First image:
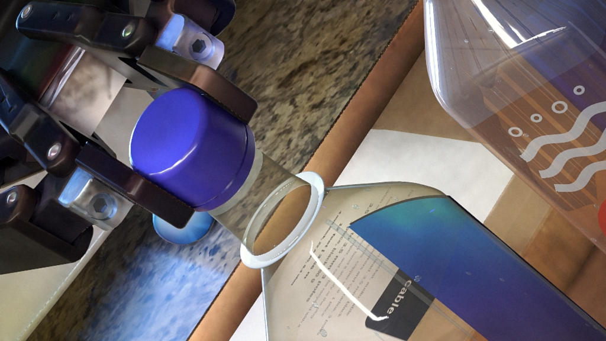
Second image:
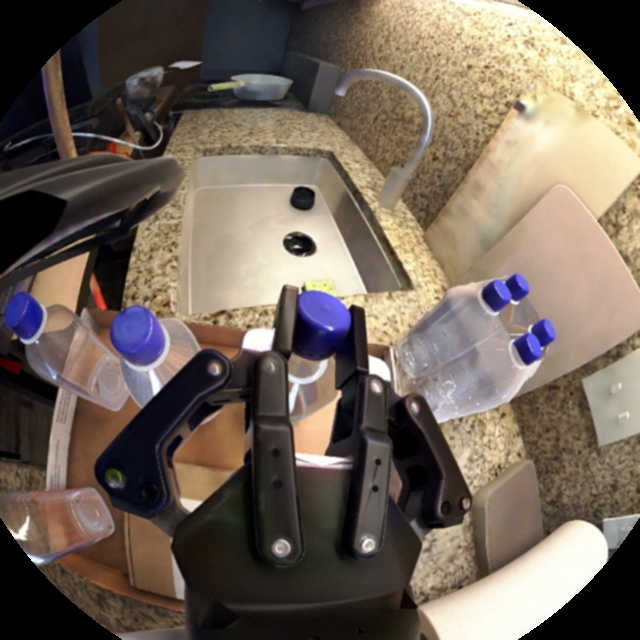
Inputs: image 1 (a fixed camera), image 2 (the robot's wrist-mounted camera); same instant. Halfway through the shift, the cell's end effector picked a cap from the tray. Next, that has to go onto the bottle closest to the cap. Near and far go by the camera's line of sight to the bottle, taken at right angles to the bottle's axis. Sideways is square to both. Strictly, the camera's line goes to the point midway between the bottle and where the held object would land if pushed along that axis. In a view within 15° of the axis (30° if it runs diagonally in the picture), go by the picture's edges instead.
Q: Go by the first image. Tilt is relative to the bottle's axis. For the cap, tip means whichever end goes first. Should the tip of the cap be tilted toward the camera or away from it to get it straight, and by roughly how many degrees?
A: Toward the camera, 19°

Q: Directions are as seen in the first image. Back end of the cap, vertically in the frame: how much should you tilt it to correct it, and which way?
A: 5°, up

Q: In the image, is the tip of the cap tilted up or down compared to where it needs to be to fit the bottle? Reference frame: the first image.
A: up
